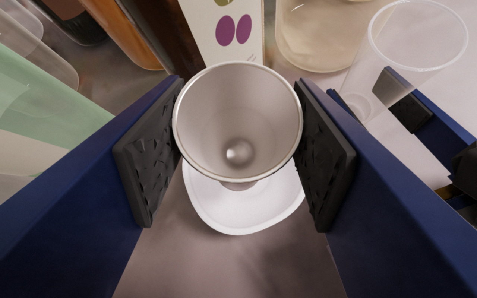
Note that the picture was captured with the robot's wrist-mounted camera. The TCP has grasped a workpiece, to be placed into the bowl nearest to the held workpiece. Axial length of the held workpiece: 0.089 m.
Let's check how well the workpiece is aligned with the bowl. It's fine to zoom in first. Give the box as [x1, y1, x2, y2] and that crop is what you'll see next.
[120, 60, 330, 270]
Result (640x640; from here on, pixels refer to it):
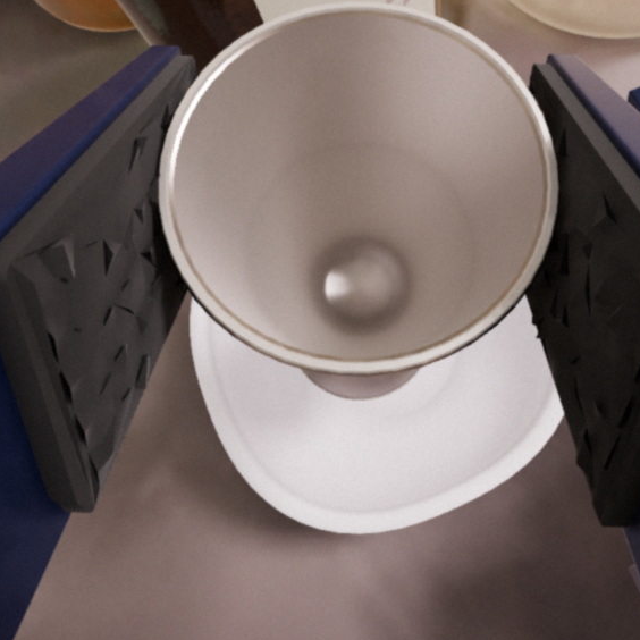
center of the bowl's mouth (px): (373, 325)
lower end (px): (360, 326)
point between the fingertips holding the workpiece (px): (361, 149)
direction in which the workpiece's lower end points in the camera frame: [-0.01, 0.26, 0.97]
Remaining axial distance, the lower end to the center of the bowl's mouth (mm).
Unclear from nearly end-on: probably 9 to 27 mm. A side view would help.
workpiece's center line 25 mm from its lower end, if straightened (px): (343, 301)
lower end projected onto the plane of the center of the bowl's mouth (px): (370, 340)
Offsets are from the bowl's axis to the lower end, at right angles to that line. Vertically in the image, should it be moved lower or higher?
Higher
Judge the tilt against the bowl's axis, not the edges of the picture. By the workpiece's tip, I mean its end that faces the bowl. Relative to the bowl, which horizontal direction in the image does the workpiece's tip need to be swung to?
Right
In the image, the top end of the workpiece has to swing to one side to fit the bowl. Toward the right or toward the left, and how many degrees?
Toward the left, 8°
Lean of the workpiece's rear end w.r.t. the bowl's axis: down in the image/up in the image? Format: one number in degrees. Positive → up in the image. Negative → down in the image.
-1
